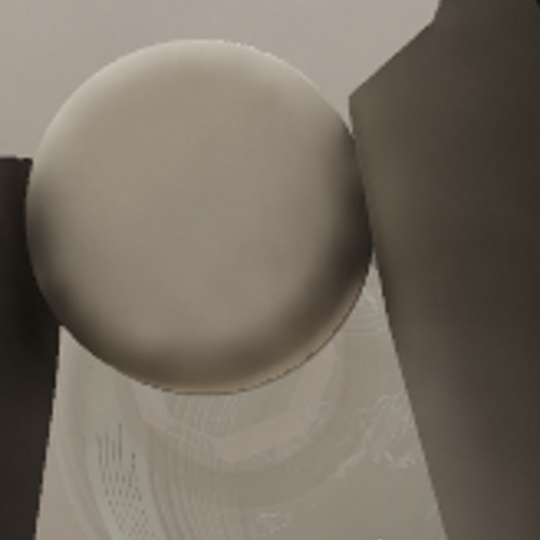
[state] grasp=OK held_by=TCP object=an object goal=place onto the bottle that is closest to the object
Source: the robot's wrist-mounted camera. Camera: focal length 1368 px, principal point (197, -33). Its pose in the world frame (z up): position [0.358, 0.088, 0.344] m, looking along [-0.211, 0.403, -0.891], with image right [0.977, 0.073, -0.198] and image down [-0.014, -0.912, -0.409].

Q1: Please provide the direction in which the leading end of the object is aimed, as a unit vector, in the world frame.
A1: [-0.07, 0.09, -0.99]
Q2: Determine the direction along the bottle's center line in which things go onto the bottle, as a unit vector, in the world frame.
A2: [0.00, 0.00, -1.00]
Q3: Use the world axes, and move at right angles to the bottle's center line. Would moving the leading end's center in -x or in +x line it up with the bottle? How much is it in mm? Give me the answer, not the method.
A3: 5 mm -x
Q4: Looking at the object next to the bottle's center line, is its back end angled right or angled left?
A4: Right
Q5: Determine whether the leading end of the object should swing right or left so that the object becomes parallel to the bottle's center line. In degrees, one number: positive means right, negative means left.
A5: +4
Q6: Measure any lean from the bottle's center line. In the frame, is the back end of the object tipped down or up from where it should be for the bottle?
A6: down
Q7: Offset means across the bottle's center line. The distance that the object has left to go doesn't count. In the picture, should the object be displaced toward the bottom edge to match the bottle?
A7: Yes
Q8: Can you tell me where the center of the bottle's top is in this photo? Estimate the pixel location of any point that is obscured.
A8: (221, 341)
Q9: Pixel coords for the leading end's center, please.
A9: (209, 224)
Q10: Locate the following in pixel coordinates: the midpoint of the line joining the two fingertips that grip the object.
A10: (188, 174)
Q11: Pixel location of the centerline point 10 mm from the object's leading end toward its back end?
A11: (193, 205)
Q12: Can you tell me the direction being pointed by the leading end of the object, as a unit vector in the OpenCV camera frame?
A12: [0.13, 0.32, 0.94]
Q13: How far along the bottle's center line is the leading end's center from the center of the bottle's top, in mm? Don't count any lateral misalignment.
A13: Unclear when looking along the axis: about 24 to 41 mm. A look from the side would help.
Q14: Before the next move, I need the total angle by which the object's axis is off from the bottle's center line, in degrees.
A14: 7
